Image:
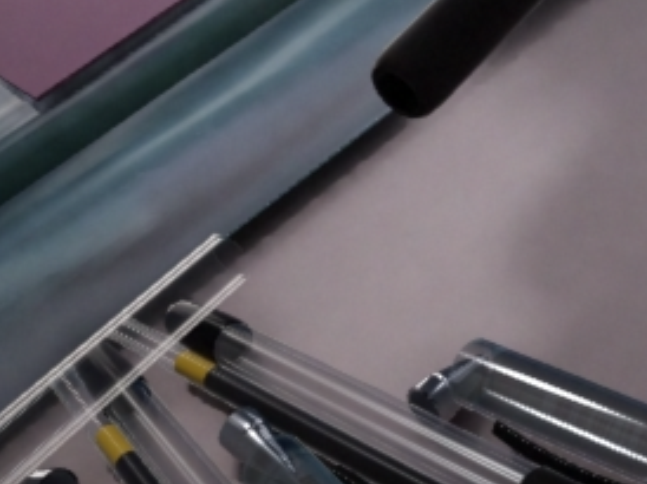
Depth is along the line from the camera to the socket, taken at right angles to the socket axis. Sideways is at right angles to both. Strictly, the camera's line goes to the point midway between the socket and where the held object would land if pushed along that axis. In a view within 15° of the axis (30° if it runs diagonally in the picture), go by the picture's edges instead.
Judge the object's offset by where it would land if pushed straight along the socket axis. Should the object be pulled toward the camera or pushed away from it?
pushed
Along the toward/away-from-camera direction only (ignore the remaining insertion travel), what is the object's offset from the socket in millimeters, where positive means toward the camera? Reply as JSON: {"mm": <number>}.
{"mm": 2.8}
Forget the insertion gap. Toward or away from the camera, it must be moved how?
Away from the camera
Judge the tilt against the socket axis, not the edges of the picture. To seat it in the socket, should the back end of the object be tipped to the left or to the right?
right
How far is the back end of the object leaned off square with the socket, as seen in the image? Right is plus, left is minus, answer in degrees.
-6°
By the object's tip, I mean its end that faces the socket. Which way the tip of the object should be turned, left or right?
It should be turned to the left.
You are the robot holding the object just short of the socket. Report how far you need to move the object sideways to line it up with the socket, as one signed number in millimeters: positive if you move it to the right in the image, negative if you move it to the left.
+1.5 mm
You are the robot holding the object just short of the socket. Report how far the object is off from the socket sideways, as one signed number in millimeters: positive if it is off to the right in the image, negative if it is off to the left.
-1.5 mm
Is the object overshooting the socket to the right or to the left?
left
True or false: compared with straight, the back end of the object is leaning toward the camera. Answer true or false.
true
